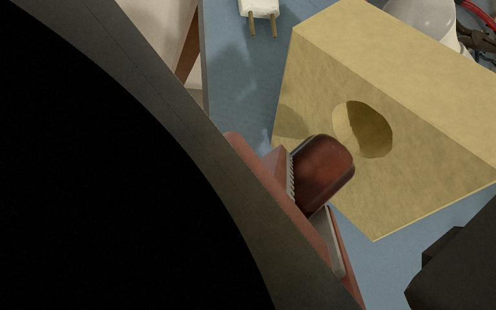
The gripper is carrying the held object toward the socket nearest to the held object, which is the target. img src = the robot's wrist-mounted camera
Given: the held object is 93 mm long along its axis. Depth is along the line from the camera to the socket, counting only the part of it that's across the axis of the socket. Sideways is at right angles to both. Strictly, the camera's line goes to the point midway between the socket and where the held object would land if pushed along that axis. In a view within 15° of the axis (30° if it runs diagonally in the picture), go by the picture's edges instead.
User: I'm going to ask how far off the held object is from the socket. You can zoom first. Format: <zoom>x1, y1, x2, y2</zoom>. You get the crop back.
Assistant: <zoom>260, 50, 420, 210</zoom>
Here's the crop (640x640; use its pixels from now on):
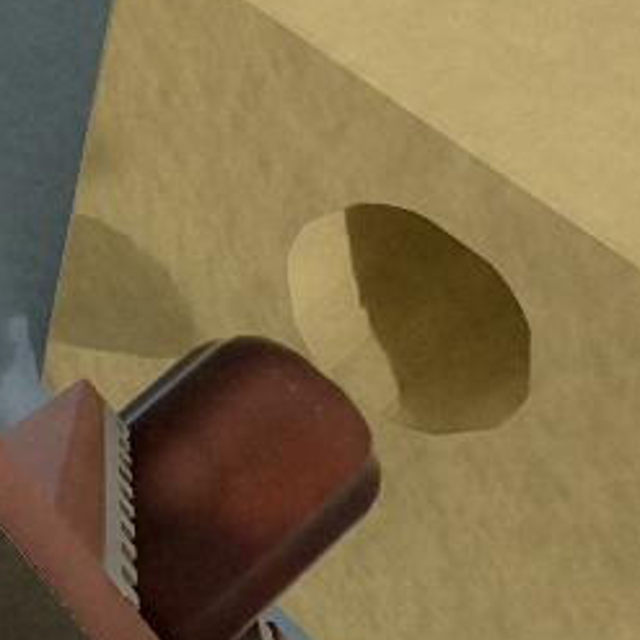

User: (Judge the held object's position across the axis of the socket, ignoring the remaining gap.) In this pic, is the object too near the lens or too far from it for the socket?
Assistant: Too far

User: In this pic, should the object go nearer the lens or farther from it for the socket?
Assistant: Nearer

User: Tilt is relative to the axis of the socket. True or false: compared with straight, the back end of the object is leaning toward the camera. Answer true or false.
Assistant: false

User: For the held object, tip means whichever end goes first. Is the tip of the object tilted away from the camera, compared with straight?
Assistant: No

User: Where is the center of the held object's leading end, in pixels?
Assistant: (309, 402)

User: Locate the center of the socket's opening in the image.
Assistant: (399, 324)

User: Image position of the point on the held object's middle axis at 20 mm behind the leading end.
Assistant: (181, 517)

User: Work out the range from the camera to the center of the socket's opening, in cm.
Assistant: 13.4 cm

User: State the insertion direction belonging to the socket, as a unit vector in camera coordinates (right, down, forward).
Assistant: [0.75, -0.56, 0.35]

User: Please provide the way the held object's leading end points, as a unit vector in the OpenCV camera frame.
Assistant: [0.76, -0.63, 0.17]

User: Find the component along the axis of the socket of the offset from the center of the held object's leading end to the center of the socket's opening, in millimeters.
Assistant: 15 mm

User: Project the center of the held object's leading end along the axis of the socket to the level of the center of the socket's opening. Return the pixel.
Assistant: (389, 332)

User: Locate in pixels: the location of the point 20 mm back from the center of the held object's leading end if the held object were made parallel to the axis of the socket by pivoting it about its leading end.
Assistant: (190, 507)

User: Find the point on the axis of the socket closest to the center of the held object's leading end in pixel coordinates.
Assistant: (318, 395)
